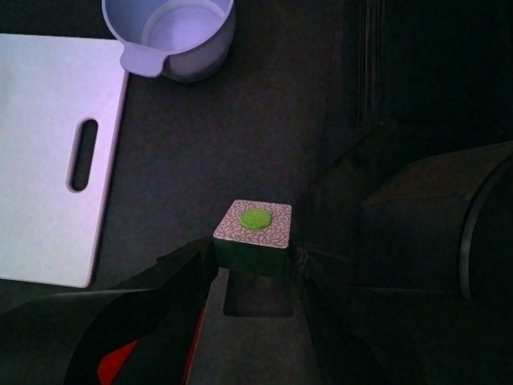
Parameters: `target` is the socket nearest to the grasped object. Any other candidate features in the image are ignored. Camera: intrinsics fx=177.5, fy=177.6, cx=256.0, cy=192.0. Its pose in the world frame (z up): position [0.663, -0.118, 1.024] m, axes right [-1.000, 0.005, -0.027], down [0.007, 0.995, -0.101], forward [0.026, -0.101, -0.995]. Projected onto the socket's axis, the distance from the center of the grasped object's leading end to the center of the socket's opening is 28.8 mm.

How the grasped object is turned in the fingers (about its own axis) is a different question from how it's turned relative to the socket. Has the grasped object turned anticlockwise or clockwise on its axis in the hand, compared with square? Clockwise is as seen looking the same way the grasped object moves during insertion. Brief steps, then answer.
Across its leading end, its midline runs from (227, 243) to (287, 252)
Square in the fingers, that would run from (226, 247) to (287, 247)
So it's rolled about 12° clockwise
Answer: Clockwise
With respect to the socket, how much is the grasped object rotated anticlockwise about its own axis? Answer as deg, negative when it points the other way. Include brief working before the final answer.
Across its leading end, its midline runs from (227, 243) to (287, 252)
Matched to the socket, that would run from (226, 247) to (287, 247)
So it's rolled about 11° clockwise
Answer: -11
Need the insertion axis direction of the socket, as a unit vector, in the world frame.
[0.00, 0.82, -0.57]
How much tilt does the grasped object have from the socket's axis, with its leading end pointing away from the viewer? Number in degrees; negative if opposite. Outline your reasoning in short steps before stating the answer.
Leading end at (256, 247)
20 mm back along its center line: (256, 220)
If it were straight, that would be at (256, 221)
The difference has a component of 0.3 px away from the viewer
At about 1.12 px/mm, that's 0.3 / 1.12 = 0.3 mm
Its rear end leans asin(0.3 / 20) = 1° that way, so its leading end points toward the viewer
Answer: -1
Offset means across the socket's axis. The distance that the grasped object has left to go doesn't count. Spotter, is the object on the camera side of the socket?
No
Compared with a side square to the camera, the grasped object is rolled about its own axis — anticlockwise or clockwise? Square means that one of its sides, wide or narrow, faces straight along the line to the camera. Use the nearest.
Clockwise
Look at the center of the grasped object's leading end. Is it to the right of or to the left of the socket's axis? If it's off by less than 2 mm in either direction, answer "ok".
ok
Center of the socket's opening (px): (258, 282)
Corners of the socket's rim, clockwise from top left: (231, 257), (285, 257), (295, 317), (221, 316)
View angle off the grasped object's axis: 45 degrees
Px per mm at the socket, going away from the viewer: 1.4
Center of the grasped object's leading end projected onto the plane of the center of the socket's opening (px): (257, 278)
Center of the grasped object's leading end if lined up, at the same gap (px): (257, 251)
